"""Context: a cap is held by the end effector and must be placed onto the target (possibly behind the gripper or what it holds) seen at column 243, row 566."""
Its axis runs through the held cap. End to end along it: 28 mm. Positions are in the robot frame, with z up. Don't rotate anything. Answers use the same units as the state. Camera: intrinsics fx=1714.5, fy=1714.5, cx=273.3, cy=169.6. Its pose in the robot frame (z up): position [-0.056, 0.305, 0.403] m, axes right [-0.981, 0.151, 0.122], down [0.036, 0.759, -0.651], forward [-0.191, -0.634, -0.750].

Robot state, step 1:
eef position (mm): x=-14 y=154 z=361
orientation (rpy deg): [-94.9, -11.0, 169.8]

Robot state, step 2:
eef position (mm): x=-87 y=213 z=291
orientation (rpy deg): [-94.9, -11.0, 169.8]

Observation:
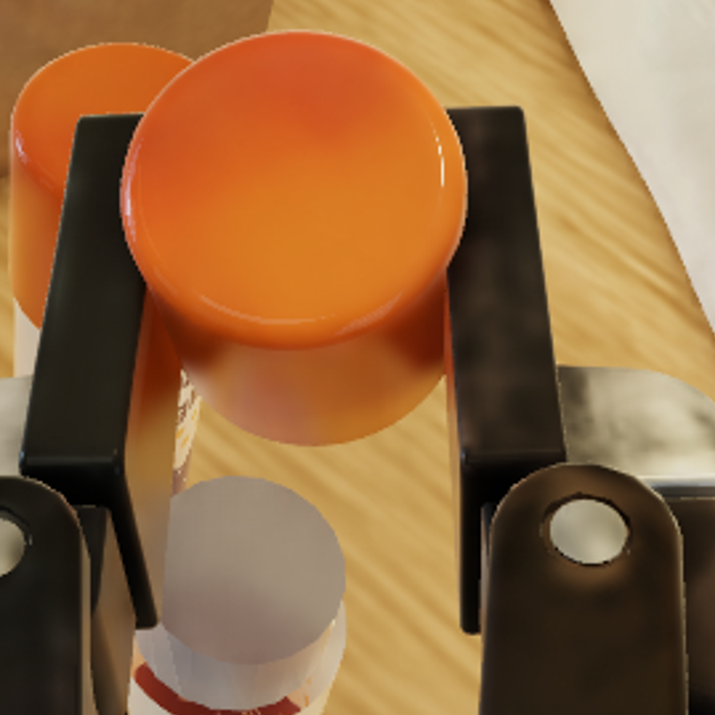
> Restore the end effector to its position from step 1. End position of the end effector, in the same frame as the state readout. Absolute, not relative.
x=-14 y=154 z=361
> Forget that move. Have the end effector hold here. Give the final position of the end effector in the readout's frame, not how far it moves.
x=-87 y=213 z=291
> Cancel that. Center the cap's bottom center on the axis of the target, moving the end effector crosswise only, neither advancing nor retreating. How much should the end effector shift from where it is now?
x=3 y=7 z=0
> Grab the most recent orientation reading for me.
[-94.9, -11.0, 169.8]
